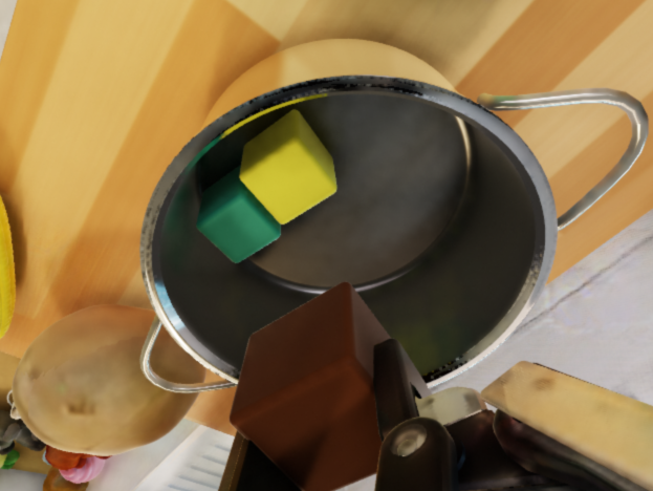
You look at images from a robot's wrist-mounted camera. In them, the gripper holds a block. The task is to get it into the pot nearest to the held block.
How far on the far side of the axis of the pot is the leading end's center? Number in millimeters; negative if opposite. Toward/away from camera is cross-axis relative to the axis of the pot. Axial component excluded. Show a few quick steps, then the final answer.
Leading end at (329, 347), pot at (346, 287)
Gap along the axis ≈ 21.2 mm
Pushed straight in, it lands at (326, 299)
Its miss has a component of 10.9 px further from the camera
Scale that way ≈ 2.29 px/mm
Offset = 10.9 / 2.29 = 4.8 mm
So: 4.8

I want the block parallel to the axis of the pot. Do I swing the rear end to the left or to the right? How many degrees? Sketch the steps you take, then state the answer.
Leading end at (329, 347)
30 mm back along its center line: (329, 423)
If it were straight, that would be at (335, 438)
The difference has a component of 4.5 px to the left
At about 4.06 px/mm, that's 4.5 / 4.06 = 1.1 mm
Its rear end leans asin(1.1 / 30) = 2° that way, so its leading end points to the right
So: right, 2°

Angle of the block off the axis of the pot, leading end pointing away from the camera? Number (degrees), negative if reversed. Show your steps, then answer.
Leading end at (329, 347)
30 mm back along its center line: (329, 423)
If it were straight, that would be at (335, 438)
The difference has a component of 13.2 px nearer to the camera
At about 2.26 px/mm, that's 13.2 / 2.26 = 5.8 mm
Its rear end leans asin(5.8 / 30) = 11° that way, so its leading end points further from the camera
So: 11

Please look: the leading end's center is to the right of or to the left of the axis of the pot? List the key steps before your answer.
Leading end at (329, 347), pot at (346, 287)
Gap along the axis ≈ 21.2 mm
Pushed straight in, it lands at (326, 299)
Its miss has a component of 20.7 px to the left
Scale that way ≈ 3.07 px/mm
Offset = 20.7 / 3.07 = 6.7 mm
So: left

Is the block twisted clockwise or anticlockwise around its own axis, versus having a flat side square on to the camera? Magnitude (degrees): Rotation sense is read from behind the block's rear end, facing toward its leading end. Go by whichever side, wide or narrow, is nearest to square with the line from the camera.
anticlockwise, 34°

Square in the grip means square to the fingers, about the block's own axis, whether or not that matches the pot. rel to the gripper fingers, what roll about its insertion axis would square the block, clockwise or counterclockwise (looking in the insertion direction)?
clockwise

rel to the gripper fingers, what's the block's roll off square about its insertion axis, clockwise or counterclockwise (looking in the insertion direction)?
counterclockwise
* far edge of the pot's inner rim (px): (353, 399)
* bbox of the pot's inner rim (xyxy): [152, 94, 544, 399]
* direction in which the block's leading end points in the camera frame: [0.04, -0.51, 0.86]
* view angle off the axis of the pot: 41°
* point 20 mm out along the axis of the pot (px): (351, 331)
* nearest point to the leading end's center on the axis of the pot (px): (351, 335)
